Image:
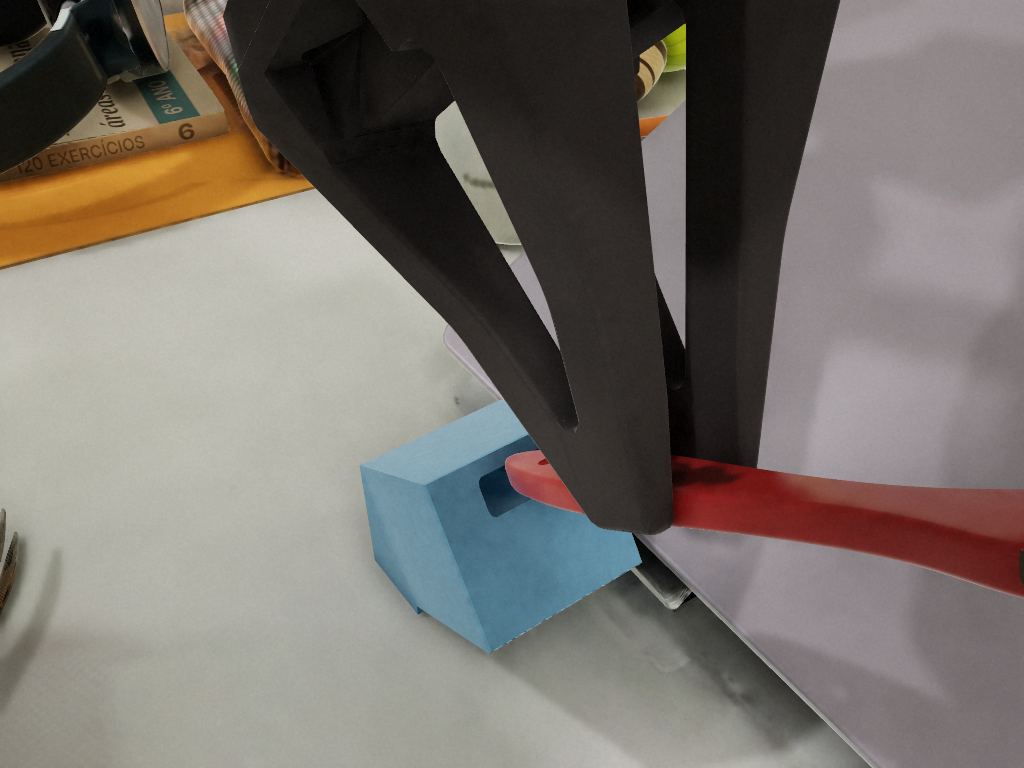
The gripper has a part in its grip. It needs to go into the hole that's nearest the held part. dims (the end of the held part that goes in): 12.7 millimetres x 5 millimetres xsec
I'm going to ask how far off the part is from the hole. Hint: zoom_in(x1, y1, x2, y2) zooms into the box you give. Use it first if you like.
zoom_in(430, 370, 610, 550)
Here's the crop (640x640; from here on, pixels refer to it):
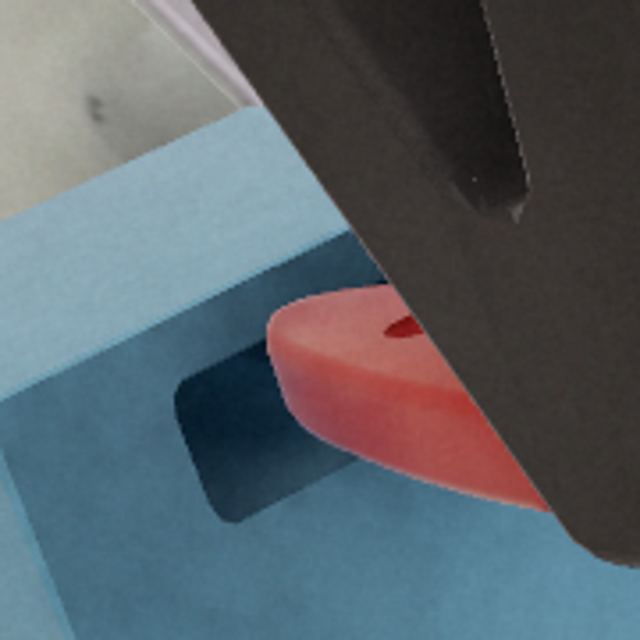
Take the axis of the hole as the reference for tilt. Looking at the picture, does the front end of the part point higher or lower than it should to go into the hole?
lower
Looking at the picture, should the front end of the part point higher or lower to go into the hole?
higher
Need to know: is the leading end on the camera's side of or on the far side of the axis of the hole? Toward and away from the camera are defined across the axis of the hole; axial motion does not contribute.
camera's side
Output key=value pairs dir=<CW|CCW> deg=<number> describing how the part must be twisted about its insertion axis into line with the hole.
dir=CCW deg=2
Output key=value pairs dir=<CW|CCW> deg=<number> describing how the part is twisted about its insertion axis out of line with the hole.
dir=CW deg=2
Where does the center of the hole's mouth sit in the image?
[323, 393]
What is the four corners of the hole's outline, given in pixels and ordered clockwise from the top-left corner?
[164, 388], [424, 258], [475, 397], [220, 532]
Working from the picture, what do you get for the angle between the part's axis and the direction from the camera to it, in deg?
27
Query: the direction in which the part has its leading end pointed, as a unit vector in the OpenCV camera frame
[-0.45, 0.02, 0.89]
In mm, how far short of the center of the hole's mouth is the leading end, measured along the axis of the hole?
2.3 mm
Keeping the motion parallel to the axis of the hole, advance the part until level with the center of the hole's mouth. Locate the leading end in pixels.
[278, 346]
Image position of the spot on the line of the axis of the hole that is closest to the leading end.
[345, 398]
